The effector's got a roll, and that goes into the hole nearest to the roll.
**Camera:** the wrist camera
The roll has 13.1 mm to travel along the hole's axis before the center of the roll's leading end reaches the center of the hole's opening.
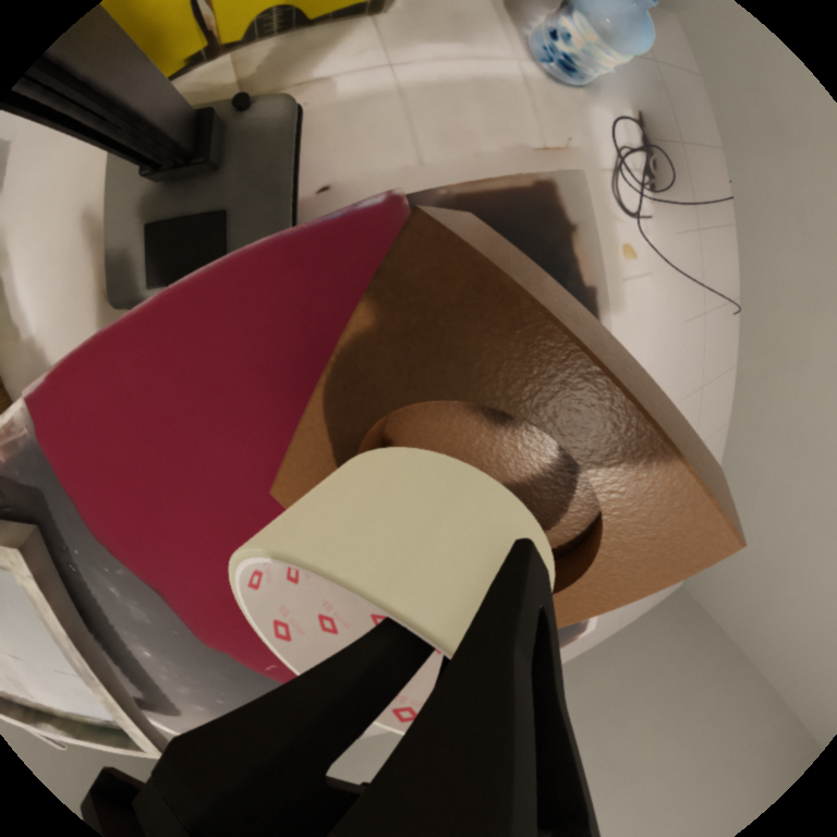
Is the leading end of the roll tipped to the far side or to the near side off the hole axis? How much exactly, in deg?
far side, 6°

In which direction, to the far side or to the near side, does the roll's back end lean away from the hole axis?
near side

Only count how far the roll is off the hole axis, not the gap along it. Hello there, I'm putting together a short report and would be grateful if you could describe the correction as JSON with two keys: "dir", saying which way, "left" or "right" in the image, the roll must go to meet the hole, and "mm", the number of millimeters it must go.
{"dir": "right", "mm": 5}

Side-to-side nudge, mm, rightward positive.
5 mm

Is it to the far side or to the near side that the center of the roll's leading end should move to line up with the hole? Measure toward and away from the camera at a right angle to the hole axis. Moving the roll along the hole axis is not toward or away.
near side
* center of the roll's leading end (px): [427, 559]
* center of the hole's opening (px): [466, 522]
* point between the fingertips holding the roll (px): [506, 556]
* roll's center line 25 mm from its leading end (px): [392, 613]
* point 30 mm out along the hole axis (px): [429, 590]
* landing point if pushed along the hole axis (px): [443, 533]
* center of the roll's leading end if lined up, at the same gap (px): [452, 549]
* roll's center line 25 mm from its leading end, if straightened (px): [391, 617]
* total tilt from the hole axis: 6°
